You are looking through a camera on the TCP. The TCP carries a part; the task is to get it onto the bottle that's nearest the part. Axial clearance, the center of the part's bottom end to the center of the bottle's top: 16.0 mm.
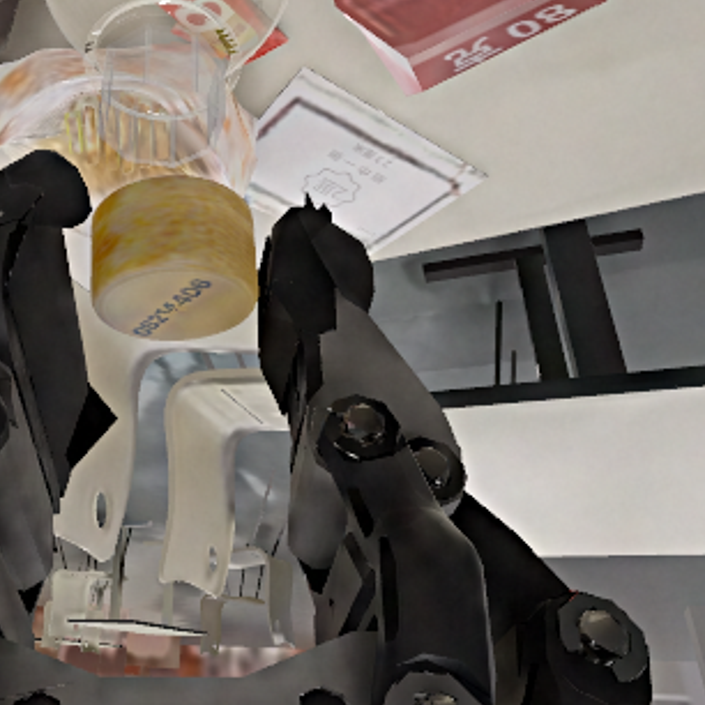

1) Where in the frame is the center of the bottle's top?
[160, 126]

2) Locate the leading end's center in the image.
[172, 224]

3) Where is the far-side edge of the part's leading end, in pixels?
[169, 267]

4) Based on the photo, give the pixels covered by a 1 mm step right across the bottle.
5.5

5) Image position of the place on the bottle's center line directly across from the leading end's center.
[156, 198]

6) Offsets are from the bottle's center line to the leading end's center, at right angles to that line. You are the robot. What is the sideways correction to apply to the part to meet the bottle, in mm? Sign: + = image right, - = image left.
-2.9 mm

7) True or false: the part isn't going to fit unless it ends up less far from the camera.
True

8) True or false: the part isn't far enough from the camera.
False
